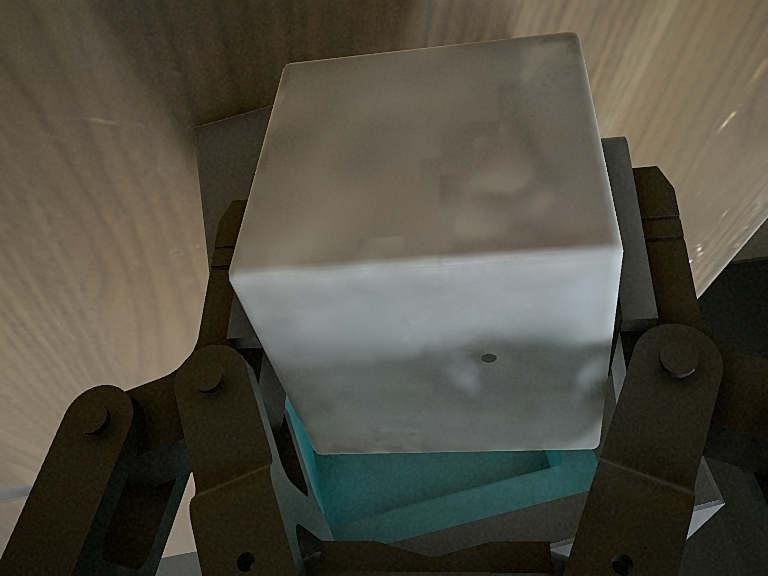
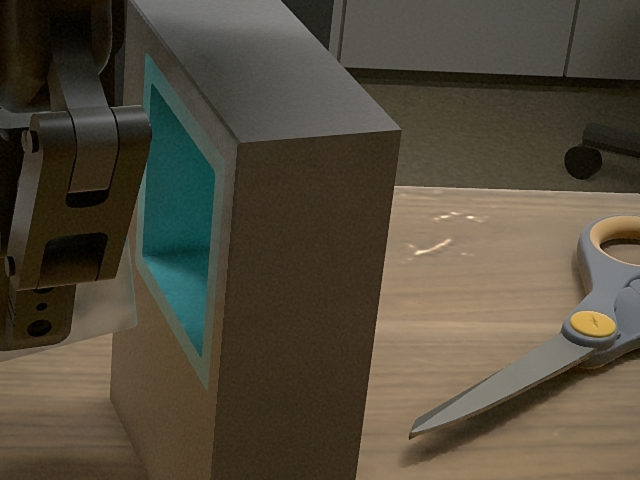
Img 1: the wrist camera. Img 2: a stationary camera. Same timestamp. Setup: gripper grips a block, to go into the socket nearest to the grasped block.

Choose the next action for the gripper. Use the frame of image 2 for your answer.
Tilt the block's back end 8 degrees up in the image and 7 degrees closer to the camera, pivoting on its leading end. Roll it 14 degrees counterclockwise, as seen from its back end. Move the block 7.6 mm down in the image and 10.5 mm closer to the camera. Then slide it straight in.
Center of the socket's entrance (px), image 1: (403, 378)
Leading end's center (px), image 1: (453, 340)
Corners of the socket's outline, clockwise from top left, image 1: (269, 308), (488, 247), (565, 463), (304, 533)
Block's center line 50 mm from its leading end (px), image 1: (424, 157)
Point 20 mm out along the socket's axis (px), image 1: (390, 342)
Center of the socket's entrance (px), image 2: (175, 217)
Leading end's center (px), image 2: (106, 196)
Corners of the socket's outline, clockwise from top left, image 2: (151, 81), (215, 172), (201, 359), (141, 256)
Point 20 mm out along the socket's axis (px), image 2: (105, 224)
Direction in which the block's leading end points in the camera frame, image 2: [0.94, -0.24, 0.24]
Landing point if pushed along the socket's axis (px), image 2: (162, 191)
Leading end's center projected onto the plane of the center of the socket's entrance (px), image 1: (458, 370)
